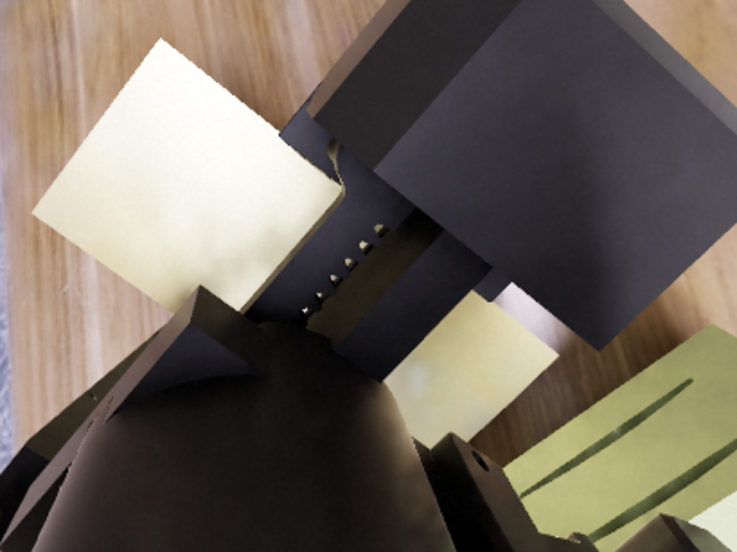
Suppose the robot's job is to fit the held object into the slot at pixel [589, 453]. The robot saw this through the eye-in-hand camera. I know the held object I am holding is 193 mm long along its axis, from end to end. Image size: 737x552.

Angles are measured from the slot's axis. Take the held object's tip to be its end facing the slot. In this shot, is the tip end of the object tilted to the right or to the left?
It's tilted to the right.
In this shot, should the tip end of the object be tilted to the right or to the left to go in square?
It should be tilted to the left.
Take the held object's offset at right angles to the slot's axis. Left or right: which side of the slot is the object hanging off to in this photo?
left
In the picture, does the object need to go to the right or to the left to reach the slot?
It needs to go to the right.
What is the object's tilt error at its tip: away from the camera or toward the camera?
The tip is off by 2° away from the camera.
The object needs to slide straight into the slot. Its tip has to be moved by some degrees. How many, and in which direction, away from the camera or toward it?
2 degrees, toward the camera.
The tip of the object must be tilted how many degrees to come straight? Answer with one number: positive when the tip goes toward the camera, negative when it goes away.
+2°
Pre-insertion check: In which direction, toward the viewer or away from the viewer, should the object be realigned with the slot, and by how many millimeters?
Toward the viewer, 28.6 mm
